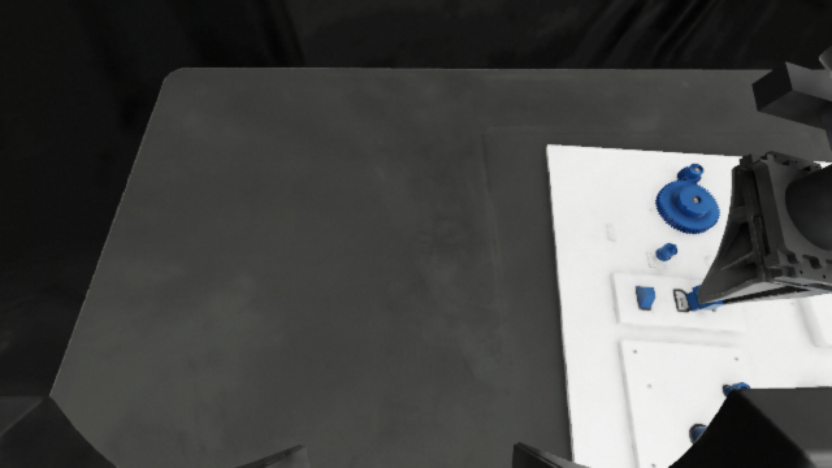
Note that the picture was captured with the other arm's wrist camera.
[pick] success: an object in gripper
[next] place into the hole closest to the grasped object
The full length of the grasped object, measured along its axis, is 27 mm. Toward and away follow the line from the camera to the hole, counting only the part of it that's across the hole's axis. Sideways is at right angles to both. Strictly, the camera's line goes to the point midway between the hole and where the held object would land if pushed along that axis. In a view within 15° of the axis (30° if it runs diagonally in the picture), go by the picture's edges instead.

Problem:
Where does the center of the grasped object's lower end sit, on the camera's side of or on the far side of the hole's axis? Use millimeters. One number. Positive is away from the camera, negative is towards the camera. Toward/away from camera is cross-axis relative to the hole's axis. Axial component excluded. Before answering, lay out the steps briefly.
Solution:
Leading end at (691,303), hole at (682,300)
Gap along the axis ≈ 1.6 mm
Pushed straight in, it lands at (690,303)
Its miss has a component of 4.5 px away from the camera
Scale that way ≈ 0.92 px/mm
Offset = 4.5 / 0.92 = 4.9 mm
Answer: 4.9
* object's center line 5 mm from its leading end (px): (695,301)
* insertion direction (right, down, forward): [-0.01, 0.44, 0.90]
